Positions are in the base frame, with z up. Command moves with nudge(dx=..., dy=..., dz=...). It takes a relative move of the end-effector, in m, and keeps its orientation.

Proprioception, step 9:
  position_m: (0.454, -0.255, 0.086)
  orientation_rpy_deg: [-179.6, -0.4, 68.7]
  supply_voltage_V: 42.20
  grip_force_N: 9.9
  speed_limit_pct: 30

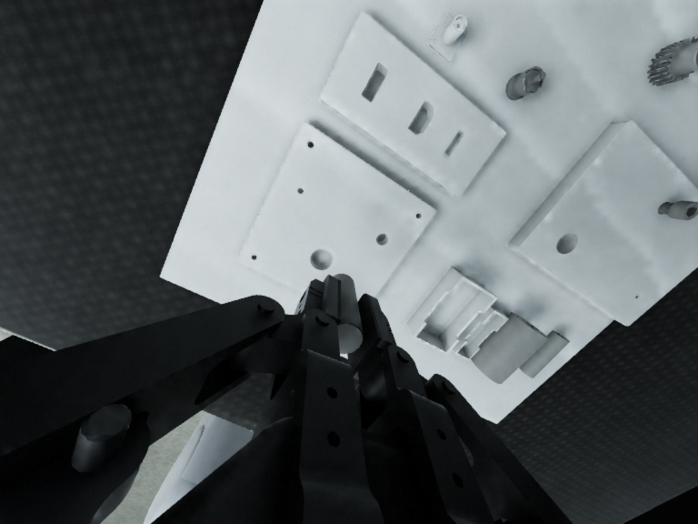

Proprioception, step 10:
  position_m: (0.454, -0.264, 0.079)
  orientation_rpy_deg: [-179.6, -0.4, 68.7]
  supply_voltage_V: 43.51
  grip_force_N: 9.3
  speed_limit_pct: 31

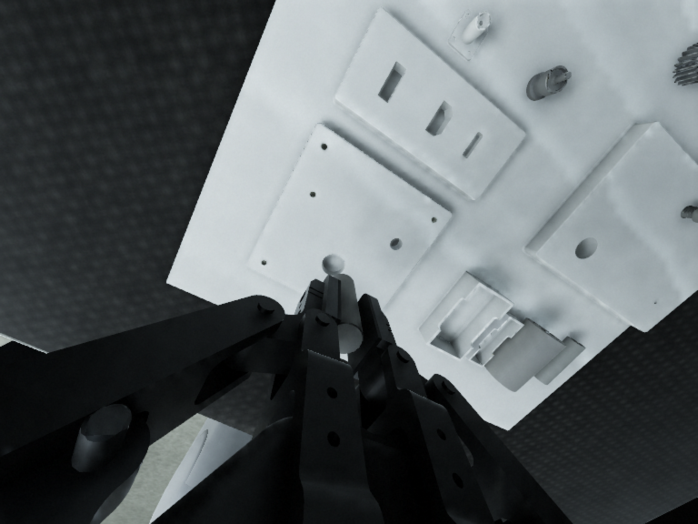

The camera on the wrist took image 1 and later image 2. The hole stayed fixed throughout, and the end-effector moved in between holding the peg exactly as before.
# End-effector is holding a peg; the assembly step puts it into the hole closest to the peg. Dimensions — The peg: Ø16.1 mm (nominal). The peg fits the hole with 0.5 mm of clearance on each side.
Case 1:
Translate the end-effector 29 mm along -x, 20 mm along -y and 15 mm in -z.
nudge(dx=-0.029, dy=-0.020, dz=-0.015)
